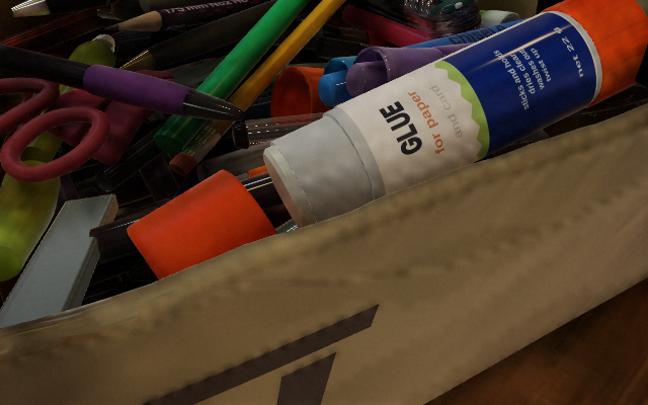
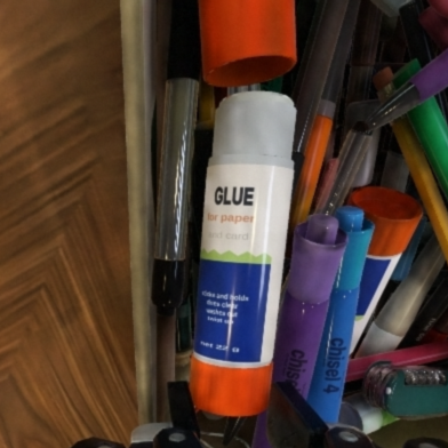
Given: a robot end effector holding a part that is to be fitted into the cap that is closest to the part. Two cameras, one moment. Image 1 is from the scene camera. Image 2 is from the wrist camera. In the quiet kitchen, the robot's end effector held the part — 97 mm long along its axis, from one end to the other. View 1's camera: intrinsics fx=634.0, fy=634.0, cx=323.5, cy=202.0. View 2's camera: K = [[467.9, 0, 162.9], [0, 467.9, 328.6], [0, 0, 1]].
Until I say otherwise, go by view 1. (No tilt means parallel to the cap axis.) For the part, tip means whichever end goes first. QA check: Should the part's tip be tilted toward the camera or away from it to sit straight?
The tip should be tilted 6.1° toward the camera.
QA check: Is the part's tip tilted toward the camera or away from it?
The tip is tilted 6.1° away from the camera.
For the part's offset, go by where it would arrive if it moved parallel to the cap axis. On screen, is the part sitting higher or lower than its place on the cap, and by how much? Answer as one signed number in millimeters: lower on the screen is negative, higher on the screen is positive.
+1.5 mm
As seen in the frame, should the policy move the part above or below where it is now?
Below
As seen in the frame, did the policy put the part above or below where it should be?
Above
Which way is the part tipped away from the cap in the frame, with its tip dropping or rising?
rising
